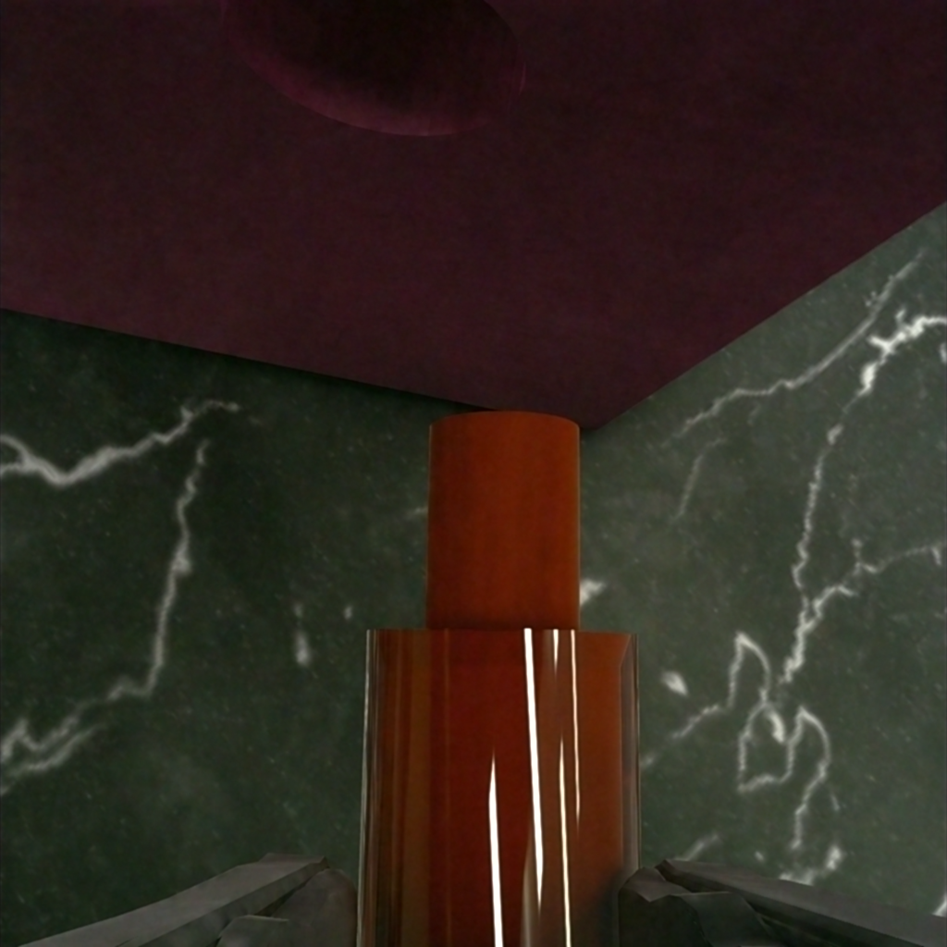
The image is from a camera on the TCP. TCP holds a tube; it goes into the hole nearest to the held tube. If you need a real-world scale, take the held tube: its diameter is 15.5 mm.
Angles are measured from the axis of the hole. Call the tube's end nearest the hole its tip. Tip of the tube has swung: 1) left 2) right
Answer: 1
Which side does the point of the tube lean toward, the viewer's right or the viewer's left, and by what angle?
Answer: The viewer's left, 8°
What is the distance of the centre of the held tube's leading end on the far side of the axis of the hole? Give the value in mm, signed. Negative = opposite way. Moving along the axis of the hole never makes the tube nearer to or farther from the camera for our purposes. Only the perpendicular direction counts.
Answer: 0.5
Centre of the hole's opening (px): (374, 53)
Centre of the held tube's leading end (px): (504, 429)
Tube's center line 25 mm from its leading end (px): (499, 865)
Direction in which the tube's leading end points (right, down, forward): [0.02, -0.98, 0.18]
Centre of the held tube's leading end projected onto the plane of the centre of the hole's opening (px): (558, 97)
